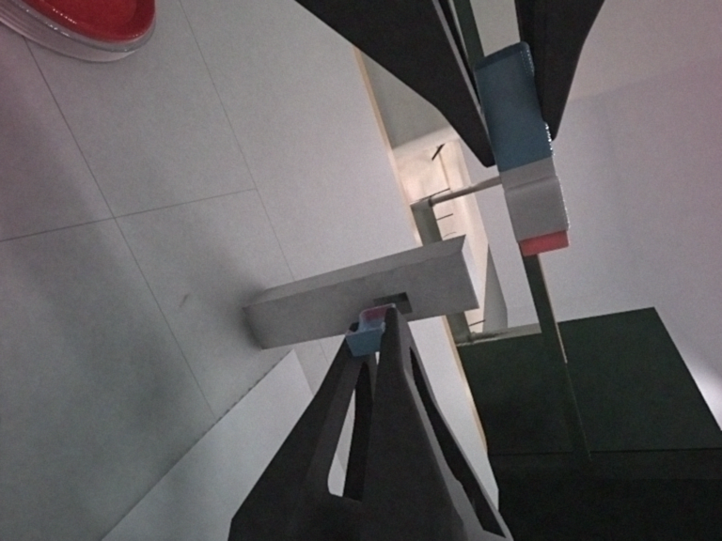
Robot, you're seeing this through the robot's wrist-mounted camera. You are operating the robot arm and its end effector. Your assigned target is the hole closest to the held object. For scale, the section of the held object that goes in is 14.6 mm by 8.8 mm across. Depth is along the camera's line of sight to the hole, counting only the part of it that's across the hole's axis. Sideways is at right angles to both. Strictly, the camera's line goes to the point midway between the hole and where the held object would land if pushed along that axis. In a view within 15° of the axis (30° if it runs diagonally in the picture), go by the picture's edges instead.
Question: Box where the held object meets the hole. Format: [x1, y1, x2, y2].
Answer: [340, 270, 440, 370]
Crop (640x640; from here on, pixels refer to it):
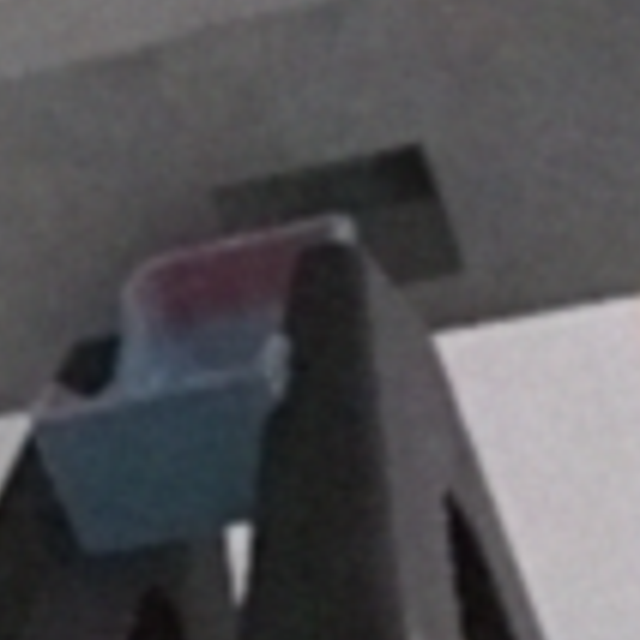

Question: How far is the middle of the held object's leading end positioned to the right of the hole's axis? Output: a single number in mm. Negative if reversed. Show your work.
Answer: Leading end at (267, 297), hole at (336, 230)
Gap along the axis ≈ 11.4 mm
Pushed straight in, it lands at (313, 219)
Its miss has a component of 25.5 px to the left
Scale that way ≈ 15.09 px/mm
Offset = 25.5 / 15.09 = 1.7 mm
Answer: -1.7

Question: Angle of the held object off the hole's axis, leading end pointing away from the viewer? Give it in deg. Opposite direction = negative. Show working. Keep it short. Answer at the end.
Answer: If it were straight, the held object would be seen about 32° from end-on
It's seen about 28° from end-on
Its back end leans 32 - 28 = 4° toward the viewer, so its leading end points away from the viewer
Answer: 4

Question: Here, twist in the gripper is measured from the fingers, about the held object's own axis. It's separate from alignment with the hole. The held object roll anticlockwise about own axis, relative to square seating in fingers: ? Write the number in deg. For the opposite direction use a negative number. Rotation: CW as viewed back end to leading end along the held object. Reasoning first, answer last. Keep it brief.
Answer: Across its leading end, its midline runs from (244, 235) to (290, 358)
Square in the fingers, that would run from (244, 235) to (291, 358)
So it's rolled about 1° clockwise
Answer: -1
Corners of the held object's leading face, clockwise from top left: (140, 260), (353, 209), (398, 335), (186, 381)
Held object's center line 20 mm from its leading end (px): (186, 445)
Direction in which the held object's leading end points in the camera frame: [0.28, -0.30, 0.91]
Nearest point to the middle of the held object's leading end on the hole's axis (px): (291, 310)
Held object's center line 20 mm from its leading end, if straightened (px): (171, 463)
